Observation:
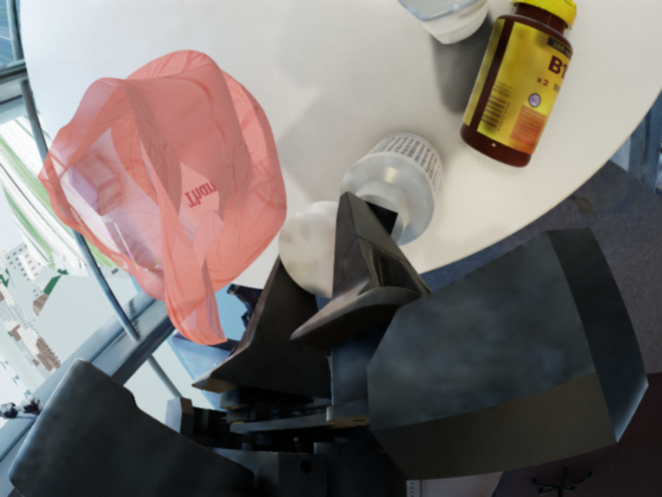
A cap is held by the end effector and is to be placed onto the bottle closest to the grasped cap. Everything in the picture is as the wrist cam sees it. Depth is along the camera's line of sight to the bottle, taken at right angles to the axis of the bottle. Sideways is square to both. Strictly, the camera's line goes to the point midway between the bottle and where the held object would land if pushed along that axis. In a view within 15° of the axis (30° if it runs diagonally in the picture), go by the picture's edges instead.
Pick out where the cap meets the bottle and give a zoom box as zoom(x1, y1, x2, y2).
zoom(270, 160, 440, 330)
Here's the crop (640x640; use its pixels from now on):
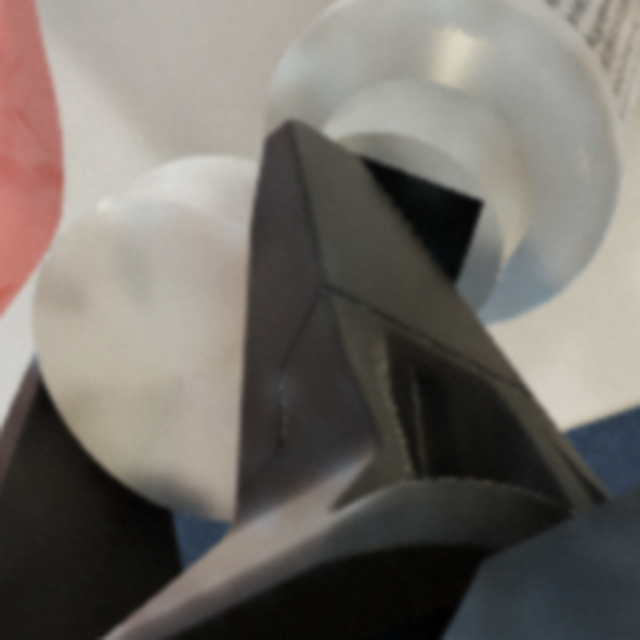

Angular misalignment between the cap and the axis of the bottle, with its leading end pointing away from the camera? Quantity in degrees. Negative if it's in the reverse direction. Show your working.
If it were straight, the cap would be seen about 38° from end-on
It's seen about 38° from end-on
Its back end leans 38 - 38 = 0°
Answer: 0

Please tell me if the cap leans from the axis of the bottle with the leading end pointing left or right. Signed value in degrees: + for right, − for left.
6
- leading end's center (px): [238, 315]
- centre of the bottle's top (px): [388, 240]
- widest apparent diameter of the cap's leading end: 334 px
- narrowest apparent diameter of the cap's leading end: 265 px
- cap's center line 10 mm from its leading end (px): [197, 352]
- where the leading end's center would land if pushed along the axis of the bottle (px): [312, 217]
